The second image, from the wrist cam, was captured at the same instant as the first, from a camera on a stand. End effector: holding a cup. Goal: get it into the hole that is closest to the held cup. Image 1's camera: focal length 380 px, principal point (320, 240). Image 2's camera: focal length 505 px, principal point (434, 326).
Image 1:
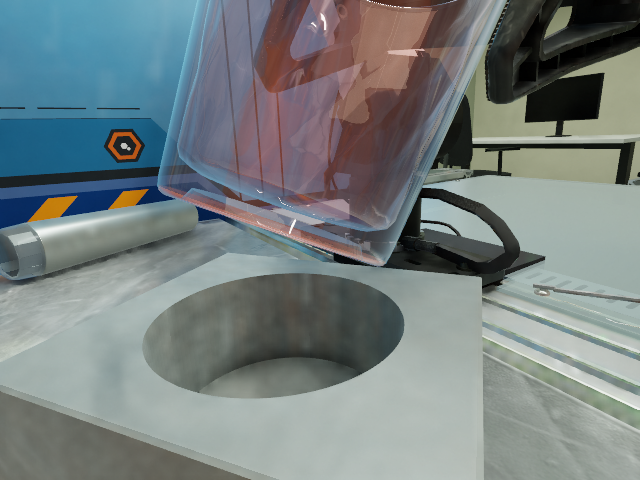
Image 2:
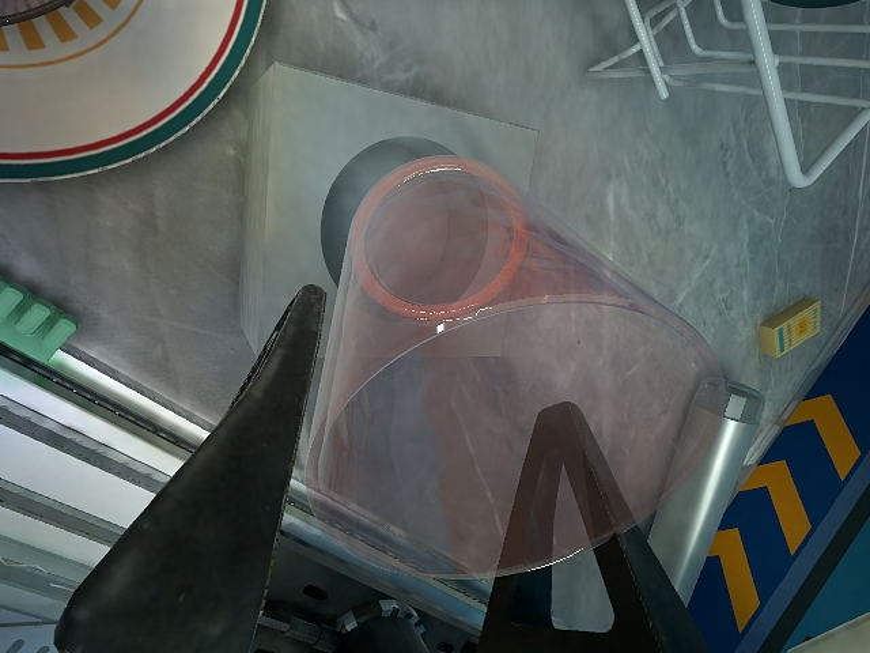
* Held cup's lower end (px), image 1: (274, 231)
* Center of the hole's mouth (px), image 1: (277, 316)
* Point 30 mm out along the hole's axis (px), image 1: (270, 210)
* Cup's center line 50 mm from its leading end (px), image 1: (333, 55)
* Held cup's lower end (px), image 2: (439, 243)
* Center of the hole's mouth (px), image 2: (411, 233)
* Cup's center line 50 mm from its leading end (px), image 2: (471, 333)
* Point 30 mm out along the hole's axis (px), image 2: (448, 242)
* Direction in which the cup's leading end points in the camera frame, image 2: [-0.16, -0.59, 0.79]
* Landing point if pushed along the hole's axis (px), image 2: (410, 236)
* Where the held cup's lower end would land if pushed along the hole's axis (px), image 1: (279, 314)
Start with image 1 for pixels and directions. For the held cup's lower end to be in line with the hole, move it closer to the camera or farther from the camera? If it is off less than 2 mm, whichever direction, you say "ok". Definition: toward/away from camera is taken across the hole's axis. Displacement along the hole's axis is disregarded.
ok
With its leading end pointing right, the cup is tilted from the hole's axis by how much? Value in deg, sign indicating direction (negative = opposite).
-23
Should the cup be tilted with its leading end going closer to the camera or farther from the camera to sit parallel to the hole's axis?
Farther
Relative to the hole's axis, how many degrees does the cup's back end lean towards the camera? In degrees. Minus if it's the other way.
-14
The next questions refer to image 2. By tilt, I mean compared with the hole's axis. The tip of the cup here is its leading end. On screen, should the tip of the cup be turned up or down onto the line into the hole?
down
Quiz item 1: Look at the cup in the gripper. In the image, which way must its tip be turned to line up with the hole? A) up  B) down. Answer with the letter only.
B
